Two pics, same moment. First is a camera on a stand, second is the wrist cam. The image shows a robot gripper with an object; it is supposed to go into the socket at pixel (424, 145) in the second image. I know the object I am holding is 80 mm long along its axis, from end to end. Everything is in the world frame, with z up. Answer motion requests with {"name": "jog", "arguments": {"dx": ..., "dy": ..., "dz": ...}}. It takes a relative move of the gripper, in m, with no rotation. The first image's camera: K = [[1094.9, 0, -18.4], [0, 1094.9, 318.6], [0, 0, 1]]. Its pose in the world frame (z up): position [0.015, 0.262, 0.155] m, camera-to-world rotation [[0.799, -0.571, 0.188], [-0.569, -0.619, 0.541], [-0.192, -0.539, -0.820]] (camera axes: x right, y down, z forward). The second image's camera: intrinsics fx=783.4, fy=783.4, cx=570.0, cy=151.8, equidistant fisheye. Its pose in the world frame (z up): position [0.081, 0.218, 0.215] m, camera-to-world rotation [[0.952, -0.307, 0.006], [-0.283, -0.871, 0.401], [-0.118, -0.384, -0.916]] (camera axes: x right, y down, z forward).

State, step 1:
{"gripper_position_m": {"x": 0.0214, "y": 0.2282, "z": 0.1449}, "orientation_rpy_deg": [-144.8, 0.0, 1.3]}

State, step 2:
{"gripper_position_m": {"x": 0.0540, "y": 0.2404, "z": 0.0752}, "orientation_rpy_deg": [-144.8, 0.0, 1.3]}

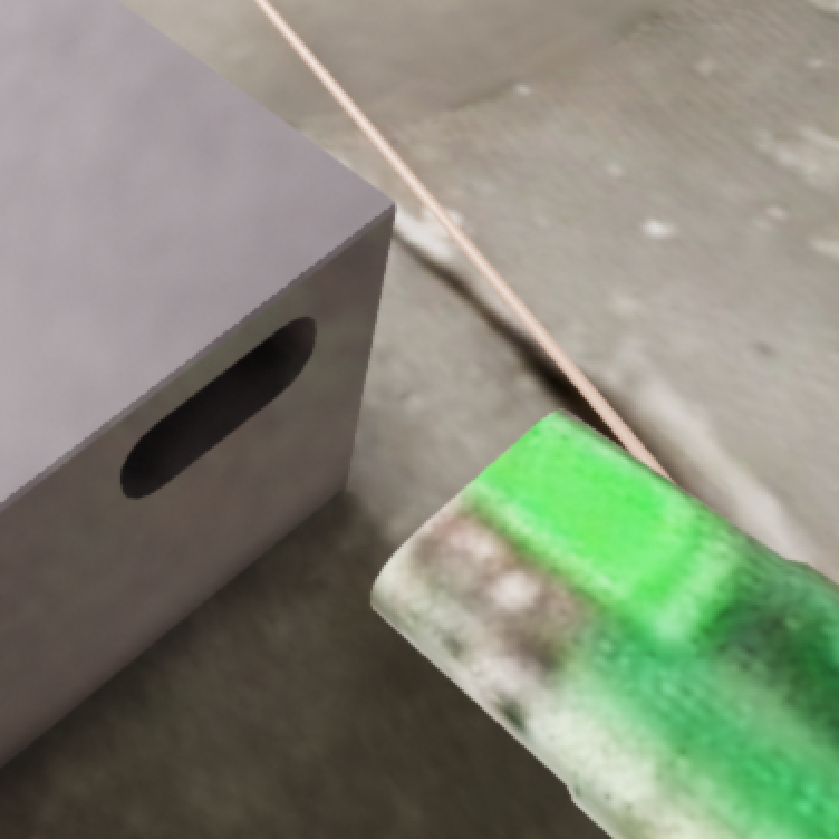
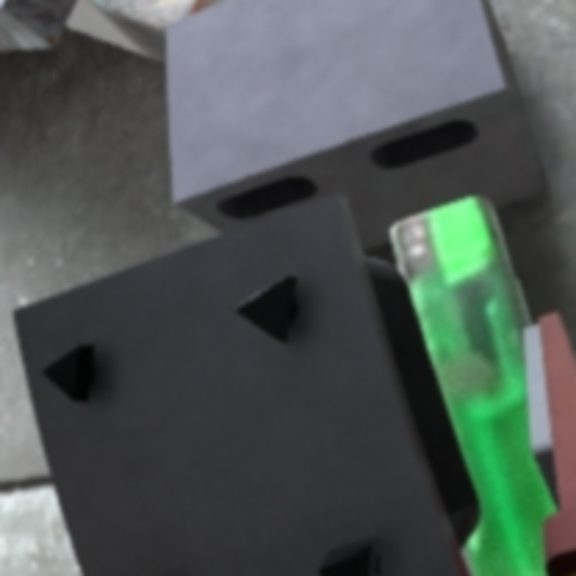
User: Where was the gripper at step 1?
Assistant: {"x": 0.0214, "y": 0.2282, "z": 0.1449}
